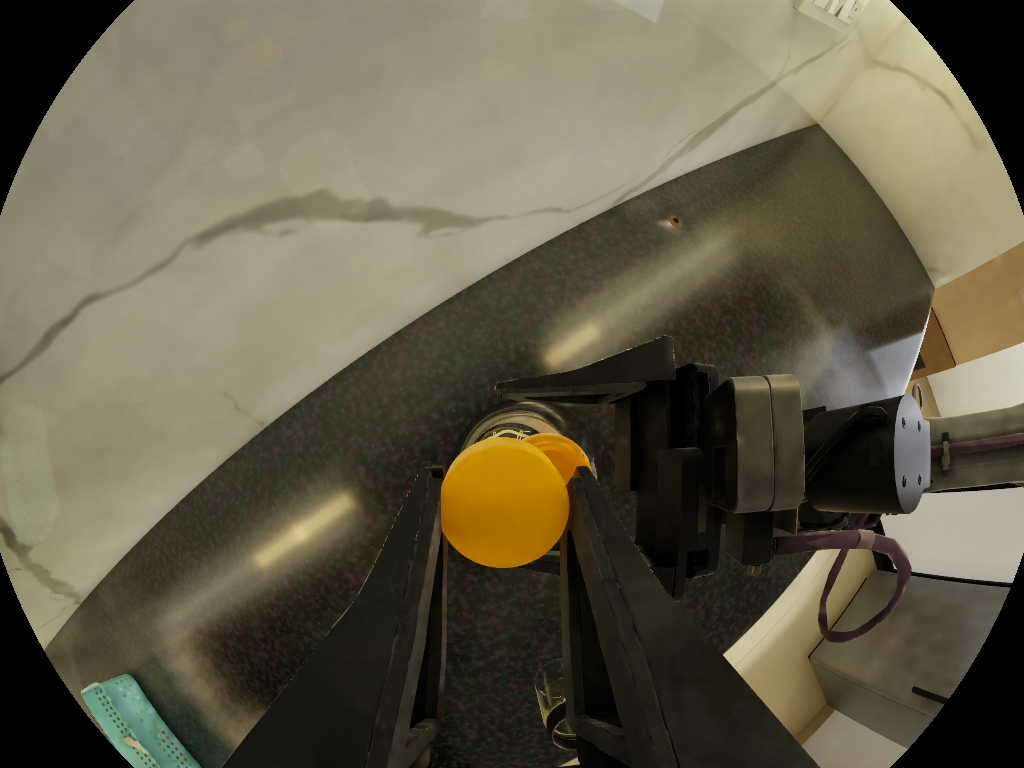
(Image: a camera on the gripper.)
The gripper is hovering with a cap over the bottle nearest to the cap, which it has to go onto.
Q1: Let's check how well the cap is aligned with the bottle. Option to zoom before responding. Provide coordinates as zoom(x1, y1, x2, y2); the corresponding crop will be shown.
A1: zoom(300, 350, 630, 680)
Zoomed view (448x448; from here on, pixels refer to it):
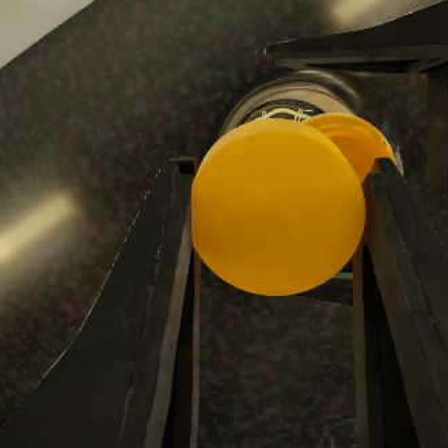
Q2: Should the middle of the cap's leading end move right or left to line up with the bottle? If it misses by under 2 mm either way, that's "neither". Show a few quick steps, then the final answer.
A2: Leading end at [274, 197], bottle at [343, 178]
Gap along the axis ≈ 19.9 mm
Pushed straight on, it lands at [271, 188]
Its miss has a component of 71.5 px left
Scale that way ≈ 4.51 px/mm
Offset = 71.5 / 4.51 = 15.9 mm
Answer: right
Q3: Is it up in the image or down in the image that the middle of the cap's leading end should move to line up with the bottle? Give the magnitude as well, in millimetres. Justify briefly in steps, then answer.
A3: Leading end at [274, 197], bottle at [343, 178]
Gap along the axis ≈ 19.9 mm
Pushed straight on, it lands at [271, 188]
Its miss has a component of 9.0 px down in the image
Scale that way ≈ 4.47 px/mm
Offset = 9.0 / 4.47 = 2.0 mm
Answer: 2.0 mm up
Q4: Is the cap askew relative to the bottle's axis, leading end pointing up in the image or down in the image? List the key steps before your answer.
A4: Leading end at [274, 197]
10 mm back along its center line: [276, 213]
If it were straight, that would be at [276, 202]
The difference has a component of 11.2 px down in the image
At about 6.06 px/mm, that's 11.2 / 6.06 = 1.8 mm
Its rear end leans asin(1.8 / 10) = 10° that way, so its leading end points up in the image
Answer: up
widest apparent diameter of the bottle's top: 112 px
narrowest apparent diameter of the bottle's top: 107 px
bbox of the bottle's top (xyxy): [287, 123, 397, 234]
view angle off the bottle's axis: 10°
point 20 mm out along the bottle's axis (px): [361, 184]
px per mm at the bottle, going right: 4.4
